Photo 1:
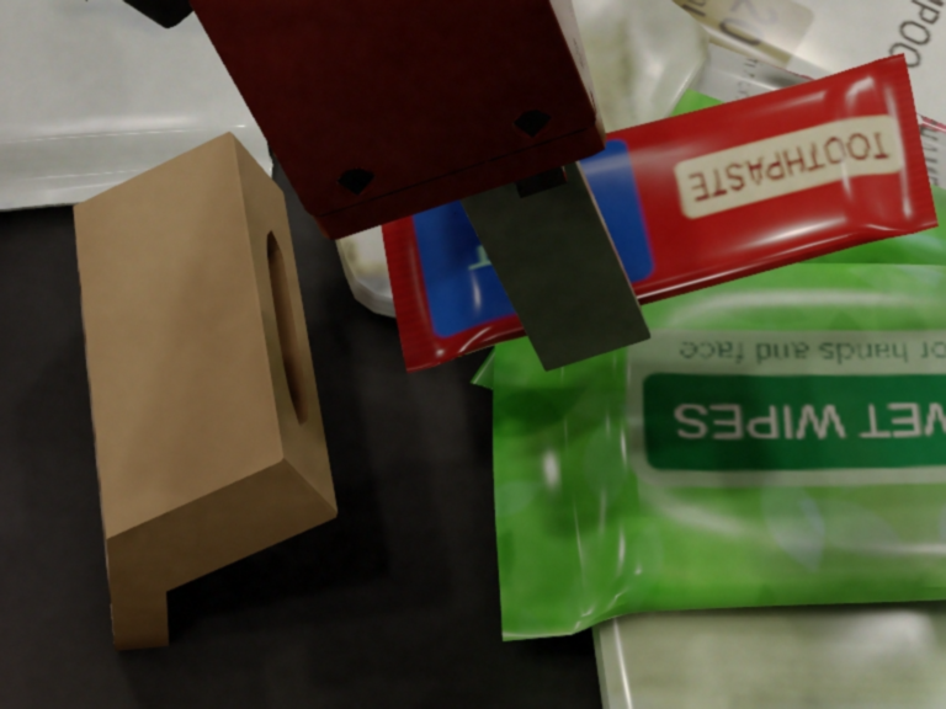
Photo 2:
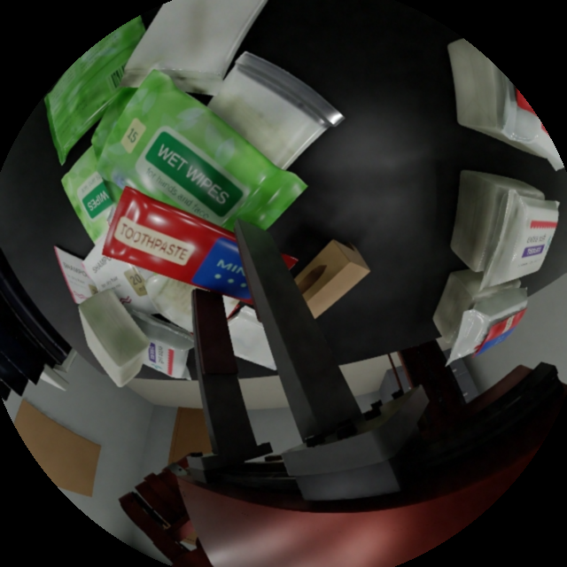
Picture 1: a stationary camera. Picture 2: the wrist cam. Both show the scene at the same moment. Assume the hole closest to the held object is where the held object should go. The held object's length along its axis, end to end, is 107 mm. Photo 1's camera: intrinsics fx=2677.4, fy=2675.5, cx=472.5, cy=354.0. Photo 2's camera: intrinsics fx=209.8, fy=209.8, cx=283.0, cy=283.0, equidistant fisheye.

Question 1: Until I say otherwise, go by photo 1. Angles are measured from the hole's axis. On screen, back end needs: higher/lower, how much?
Higher, 9°

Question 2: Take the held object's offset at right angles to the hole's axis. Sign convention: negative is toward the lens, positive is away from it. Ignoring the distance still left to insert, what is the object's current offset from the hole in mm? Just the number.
6

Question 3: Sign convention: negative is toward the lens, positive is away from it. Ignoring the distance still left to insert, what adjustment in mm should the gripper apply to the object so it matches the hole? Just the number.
-6

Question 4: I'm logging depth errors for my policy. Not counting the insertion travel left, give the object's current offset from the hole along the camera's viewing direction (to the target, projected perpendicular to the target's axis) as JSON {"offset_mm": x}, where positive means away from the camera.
{"offset_mm": 6}

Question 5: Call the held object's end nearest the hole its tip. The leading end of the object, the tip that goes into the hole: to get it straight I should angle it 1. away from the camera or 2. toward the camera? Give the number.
1
